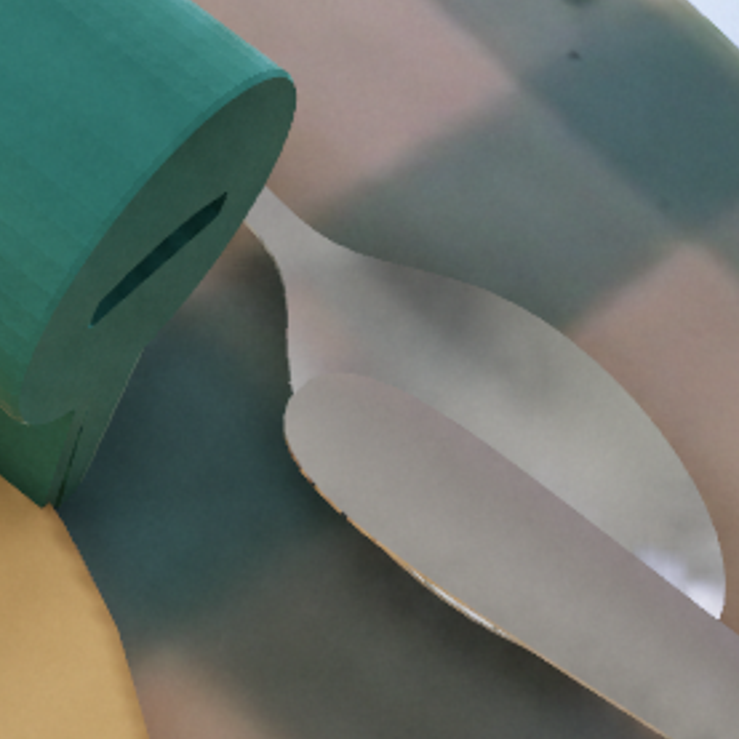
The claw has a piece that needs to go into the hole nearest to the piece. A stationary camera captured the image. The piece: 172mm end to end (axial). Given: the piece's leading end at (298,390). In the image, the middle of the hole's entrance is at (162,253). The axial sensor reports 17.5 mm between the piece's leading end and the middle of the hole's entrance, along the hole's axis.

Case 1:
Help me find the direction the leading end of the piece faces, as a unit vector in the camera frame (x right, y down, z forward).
[-0.79, -0.59, 0.19]
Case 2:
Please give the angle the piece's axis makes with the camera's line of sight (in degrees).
79 degrees
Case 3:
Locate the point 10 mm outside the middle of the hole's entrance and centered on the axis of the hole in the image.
(250,321)
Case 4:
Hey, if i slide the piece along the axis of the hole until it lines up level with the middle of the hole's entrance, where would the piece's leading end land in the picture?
(141,268)
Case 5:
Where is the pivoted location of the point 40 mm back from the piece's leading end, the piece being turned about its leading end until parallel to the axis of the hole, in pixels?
(675,681)
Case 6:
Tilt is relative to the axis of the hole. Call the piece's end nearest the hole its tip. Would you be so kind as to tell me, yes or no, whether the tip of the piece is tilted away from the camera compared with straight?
Yes
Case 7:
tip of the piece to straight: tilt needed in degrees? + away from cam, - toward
-2°
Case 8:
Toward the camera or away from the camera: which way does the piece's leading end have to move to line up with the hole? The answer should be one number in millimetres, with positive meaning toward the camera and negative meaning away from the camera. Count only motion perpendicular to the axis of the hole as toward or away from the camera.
-2.6
